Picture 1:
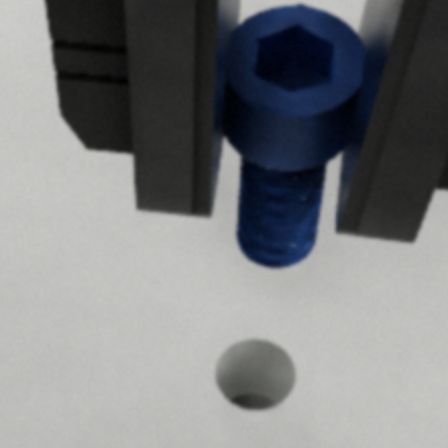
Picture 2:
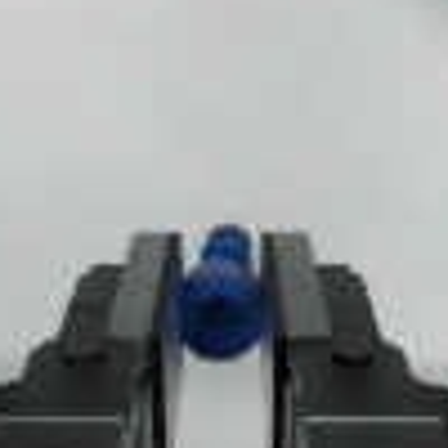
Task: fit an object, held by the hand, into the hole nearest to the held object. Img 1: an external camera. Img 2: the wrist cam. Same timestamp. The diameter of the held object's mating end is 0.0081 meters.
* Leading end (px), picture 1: [276, 238]
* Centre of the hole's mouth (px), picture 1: [255, 373]
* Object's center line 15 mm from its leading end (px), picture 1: [284, 151]
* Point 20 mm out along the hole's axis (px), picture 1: [261, 284]
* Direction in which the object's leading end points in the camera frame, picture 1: [0.09, 0.50, 0.86]
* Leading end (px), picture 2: [227, 255]
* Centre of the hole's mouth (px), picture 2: [227, 249]
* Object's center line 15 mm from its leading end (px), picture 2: [223, 287]
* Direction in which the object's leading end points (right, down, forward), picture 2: [0.04, -0.28, 0.96]
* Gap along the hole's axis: 20.2 mm
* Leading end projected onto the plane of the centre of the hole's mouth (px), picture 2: [232, 219]
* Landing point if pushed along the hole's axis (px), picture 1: [268, 332]
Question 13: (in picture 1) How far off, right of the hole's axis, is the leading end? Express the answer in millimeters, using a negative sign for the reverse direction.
+1.2
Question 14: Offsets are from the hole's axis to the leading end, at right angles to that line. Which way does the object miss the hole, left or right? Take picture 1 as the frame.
right
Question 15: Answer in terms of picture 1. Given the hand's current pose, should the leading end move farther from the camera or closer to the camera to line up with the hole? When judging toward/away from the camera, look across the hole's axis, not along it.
Closer
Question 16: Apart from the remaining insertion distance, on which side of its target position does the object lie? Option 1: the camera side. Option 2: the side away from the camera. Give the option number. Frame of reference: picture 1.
2
